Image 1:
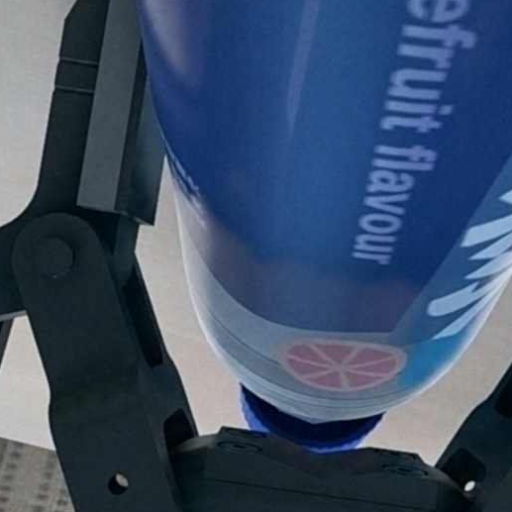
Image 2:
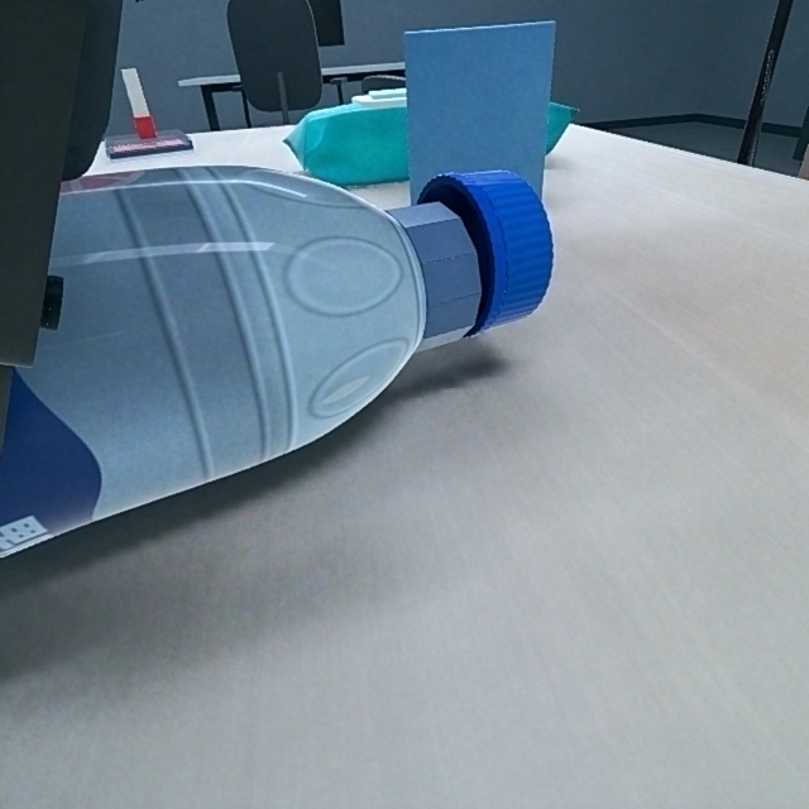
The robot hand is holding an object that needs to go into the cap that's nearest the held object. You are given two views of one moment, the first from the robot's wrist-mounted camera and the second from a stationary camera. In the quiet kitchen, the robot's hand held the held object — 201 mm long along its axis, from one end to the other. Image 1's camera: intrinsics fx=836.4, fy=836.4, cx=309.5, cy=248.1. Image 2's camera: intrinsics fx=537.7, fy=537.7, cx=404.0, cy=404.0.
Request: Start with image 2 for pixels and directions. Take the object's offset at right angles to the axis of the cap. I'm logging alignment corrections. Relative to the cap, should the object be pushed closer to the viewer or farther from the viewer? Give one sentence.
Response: It should be pushed closer to the viewer.

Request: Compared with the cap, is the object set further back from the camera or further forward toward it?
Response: Further back

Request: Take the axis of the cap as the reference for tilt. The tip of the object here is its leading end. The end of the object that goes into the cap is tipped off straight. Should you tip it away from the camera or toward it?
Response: toward

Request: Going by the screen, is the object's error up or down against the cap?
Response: The error is down on the screen.

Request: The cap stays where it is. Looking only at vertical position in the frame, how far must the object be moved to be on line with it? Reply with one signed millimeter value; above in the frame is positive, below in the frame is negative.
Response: +3 mm
